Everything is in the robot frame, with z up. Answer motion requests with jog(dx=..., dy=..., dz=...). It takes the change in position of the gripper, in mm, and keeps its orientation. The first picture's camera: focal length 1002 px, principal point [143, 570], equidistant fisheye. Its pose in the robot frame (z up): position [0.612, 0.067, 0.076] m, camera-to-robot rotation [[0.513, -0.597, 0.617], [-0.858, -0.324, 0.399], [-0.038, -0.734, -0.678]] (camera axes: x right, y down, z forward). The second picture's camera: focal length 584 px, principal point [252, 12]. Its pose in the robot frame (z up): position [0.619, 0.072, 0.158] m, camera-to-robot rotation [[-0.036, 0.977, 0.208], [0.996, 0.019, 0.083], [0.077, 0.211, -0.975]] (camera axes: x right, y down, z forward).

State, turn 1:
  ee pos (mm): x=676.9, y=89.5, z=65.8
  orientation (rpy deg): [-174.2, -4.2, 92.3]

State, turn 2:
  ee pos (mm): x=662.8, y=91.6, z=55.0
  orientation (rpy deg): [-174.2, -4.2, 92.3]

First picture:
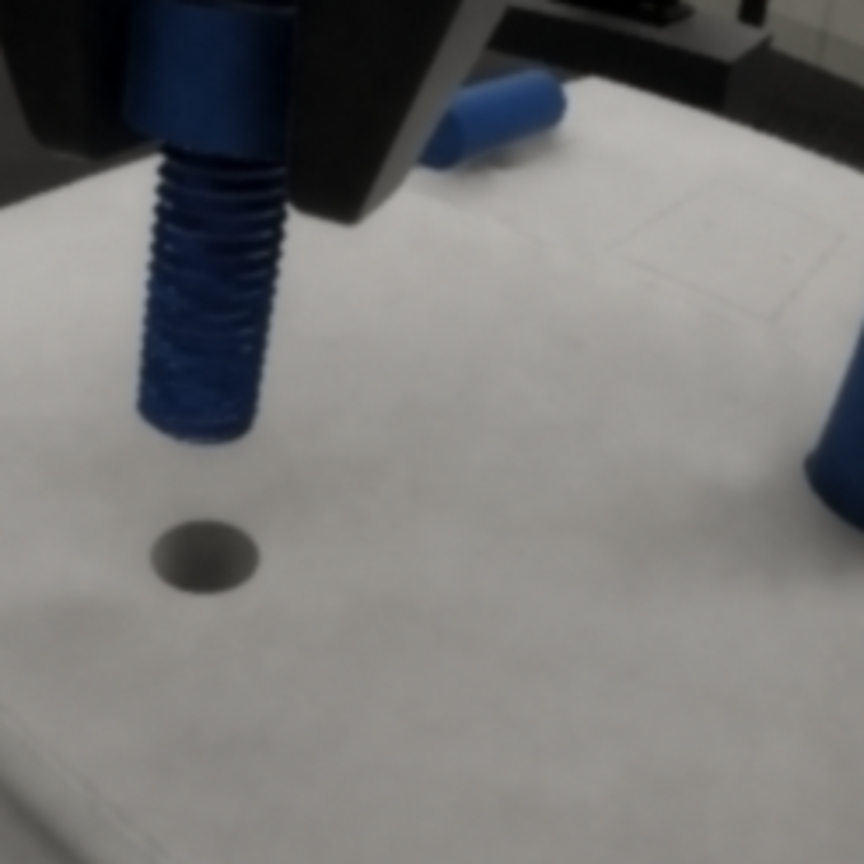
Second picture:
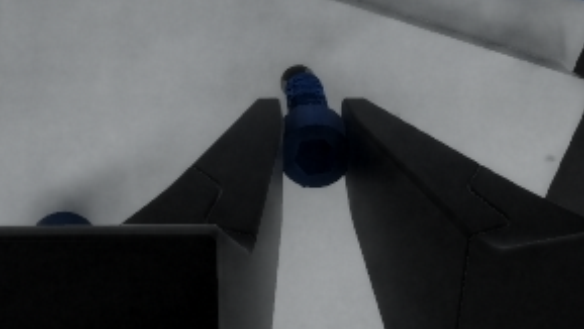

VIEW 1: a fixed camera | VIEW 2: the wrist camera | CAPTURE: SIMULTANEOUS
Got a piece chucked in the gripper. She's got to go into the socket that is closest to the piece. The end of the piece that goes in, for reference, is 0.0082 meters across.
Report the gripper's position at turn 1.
x=676.9, y=89.5, z=65.8

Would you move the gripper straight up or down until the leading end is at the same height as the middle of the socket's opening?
jog(dx=0.0, dy=0.0, dz=-17.2)
